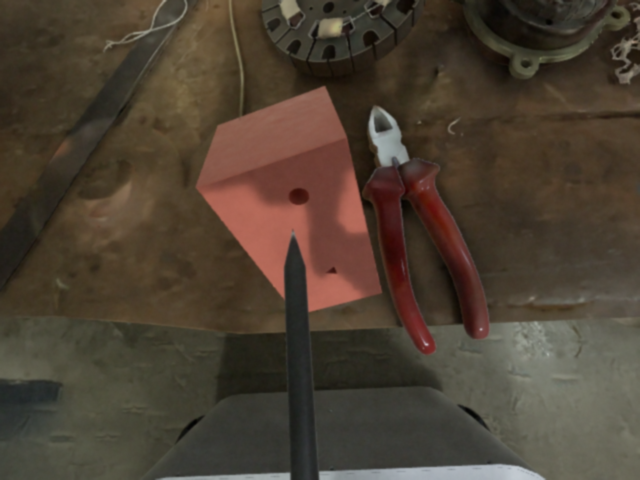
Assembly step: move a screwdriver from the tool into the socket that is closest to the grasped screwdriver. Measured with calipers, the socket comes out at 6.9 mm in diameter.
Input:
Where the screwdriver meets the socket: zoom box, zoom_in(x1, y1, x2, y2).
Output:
zoom_in(180, 150, 390, 360)
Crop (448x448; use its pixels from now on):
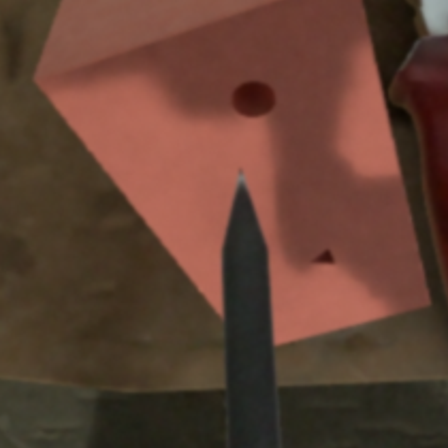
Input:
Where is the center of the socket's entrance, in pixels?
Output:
(253, 99)
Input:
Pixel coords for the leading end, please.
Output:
(240, 165)
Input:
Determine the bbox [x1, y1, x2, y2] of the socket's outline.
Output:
[231, 81, 275, 117]
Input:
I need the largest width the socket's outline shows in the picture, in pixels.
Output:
44 px
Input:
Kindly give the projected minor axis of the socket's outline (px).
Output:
36 px
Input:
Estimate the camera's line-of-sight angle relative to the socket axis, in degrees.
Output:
36 deg
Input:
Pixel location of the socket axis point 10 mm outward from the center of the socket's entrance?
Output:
(258, 141)
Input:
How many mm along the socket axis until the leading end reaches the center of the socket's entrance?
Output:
15 mm
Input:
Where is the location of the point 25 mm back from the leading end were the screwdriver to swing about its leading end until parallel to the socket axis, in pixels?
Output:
(252, 330)
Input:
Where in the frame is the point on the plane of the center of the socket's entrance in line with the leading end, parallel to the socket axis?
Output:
(235, 97)
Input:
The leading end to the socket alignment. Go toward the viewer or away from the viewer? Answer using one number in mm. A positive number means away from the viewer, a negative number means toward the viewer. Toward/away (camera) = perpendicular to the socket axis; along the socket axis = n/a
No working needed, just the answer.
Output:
1
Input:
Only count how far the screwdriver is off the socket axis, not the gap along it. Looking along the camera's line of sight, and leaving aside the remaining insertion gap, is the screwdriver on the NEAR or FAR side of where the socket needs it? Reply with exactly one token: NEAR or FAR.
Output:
NEAR
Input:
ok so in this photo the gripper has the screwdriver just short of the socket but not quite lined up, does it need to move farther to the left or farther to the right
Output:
farther to the right
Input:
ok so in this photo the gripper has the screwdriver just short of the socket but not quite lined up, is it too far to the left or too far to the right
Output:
too far to the left
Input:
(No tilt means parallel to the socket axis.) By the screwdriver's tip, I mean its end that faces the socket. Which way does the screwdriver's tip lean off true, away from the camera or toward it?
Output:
Toward
